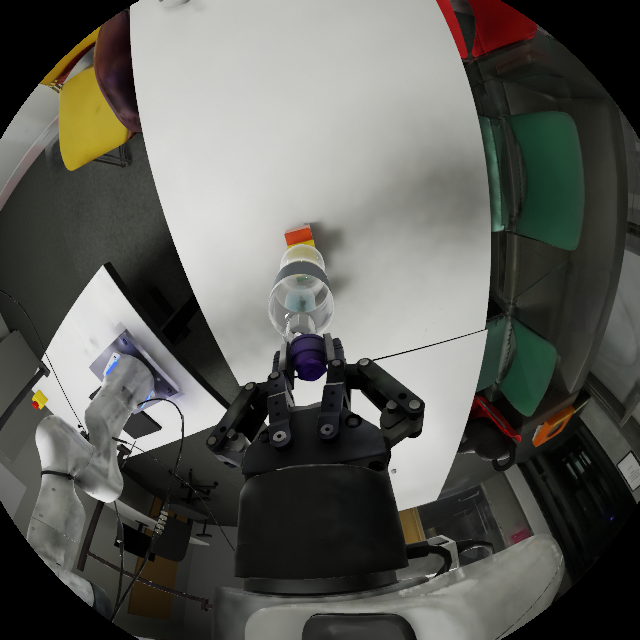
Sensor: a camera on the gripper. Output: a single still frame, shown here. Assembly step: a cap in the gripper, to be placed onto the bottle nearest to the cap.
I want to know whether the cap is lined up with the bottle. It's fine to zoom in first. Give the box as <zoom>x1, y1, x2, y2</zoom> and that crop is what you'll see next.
<zoom>260, 290, 360, 390</zoom>
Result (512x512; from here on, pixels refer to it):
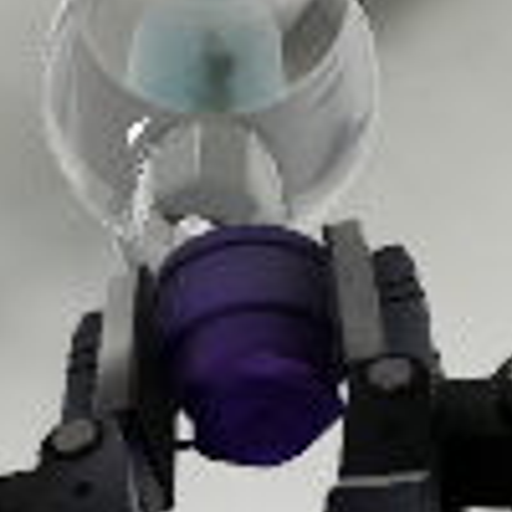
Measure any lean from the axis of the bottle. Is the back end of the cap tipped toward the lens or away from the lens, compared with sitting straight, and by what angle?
Away from the lens, 11°
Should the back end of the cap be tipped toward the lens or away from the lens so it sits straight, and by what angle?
Toward the lens, 11°
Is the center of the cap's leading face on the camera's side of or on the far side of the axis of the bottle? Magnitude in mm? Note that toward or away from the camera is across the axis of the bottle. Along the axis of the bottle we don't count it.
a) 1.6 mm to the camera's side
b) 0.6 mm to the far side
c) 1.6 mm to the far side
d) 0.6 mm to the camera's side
c
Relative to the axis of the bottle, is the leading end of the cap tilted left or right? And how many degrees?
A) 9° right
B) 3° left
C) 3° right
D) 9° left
B
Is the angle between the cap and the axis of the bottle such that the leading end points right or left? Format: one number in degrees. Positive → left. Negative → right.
+3
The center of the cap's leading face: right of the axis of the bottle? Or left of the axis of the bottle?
Right
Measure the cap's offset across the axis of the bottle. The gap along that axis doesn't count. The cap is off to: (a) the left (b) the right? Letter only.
b
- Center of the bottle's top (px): (207, 241)
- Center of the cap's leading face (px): (247, 291)
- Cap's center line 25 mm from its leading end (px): (259, 409)
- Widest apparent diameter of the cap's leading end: 191 px
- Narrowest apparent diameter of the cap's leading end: 134 px
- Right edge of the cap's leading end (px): (344, 287)
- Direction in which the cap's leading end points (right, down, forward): [-0.10, -0.64, 0.76]
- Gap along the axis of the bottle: 13.1 mm
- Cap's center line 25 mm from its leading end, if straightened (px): (250, 386)
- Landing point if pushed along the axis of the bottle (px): (246, 248)
